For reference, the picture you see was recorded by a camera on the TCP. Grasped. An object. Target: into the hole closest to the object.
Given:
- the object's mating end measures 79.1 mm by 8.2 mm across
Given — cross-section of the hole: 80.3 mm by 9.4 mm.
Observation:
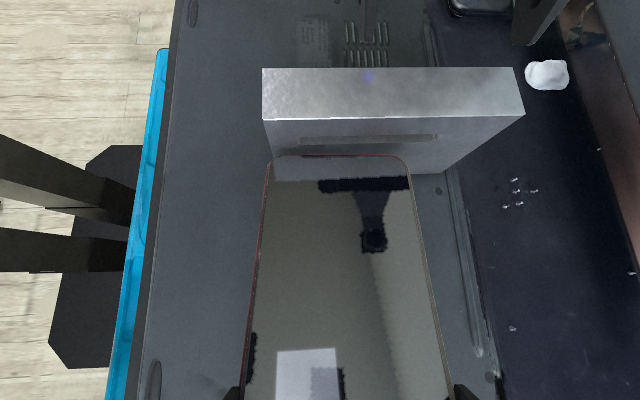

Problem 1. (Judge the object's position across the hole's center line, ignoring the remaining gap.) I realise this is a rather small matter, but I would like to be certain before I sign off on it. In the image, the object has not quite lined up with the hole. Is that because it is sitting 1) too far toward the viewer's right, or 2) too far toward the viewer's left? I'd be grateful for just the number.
2
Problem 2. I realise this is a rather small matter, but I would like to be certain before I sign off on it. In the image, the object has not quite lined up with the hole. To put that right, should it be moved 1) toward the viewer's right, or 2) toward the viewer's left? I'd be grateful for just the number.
1
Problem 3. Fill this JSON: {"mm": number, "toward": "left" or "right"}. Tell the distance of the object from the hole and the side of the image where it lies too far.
{"mm": 19.5, "toward": "left"}
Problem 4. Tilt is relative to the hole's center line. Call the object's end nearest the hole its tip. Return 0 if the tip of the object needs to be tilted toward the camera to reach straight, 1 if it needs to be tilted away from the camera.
0
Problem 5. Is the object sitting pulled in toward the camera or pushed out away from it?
Pushed out away from the camera, 3.8 mm.
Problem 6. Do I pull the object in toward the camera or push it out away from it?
Pull it in toward the camera, 3.8 mm.
